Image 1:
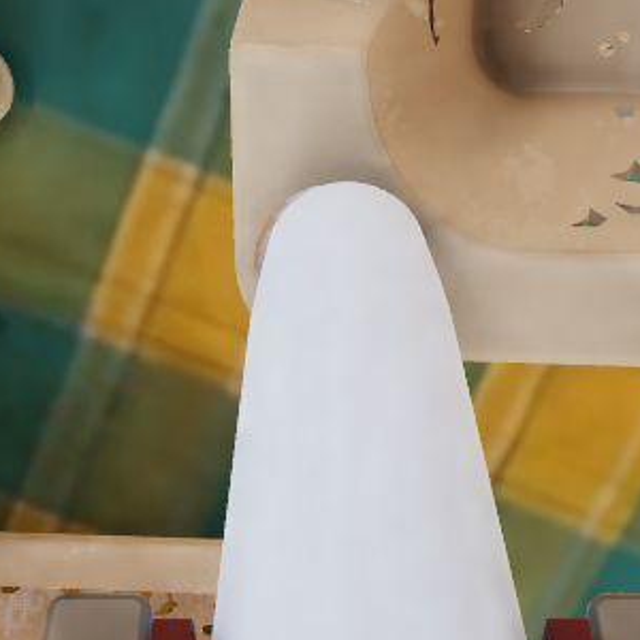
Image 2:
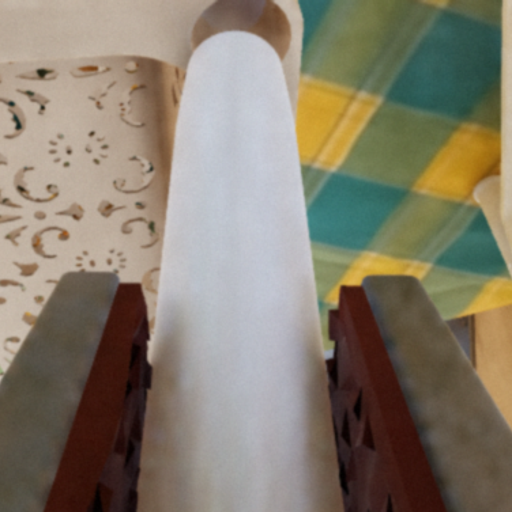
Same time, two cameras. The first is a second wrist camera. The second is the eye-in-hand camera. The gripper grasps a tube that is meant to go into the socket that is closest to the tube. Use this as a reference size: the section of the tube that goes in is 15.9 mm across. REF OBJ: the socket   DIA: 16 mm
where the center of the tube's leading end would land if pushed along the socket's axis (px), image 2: (230, 52)
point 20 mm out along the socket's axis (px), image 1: (312, 319)
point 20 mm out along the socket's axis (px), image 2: (257, 118)
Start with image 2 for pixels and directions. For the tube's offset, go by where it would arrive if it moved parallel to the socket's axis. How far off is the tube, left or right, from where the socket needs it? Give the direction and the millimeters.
2 mm left
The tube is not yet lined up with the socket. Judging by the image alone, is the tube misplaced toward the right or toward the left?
Toward the left
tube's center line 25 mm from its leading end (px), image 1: (352, 370)
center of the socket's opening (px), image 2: (241, 40)
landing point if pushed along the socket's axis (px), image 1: (352, 243)
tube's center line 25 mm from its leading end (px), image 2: (235, 163)
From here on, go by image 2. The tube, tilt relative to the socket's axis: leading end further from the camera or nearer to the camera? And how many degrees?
9 deg further
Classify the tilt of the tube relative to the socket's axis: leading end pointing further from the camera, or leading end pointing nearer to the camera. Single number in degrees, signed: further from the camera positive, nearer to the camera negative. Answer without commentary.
9
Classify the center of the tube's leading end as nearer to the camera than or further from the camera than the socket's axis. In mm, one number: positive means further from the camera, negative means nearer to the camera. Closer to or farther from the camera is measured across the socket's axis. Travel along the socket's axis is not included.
2
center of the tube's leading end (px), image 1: (346, 257)
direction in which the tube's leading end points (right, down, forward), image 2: [-0.01, -0.67, 0.74]
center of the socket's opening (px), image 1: (335, 265)
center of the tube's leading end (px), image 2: (234, 74)
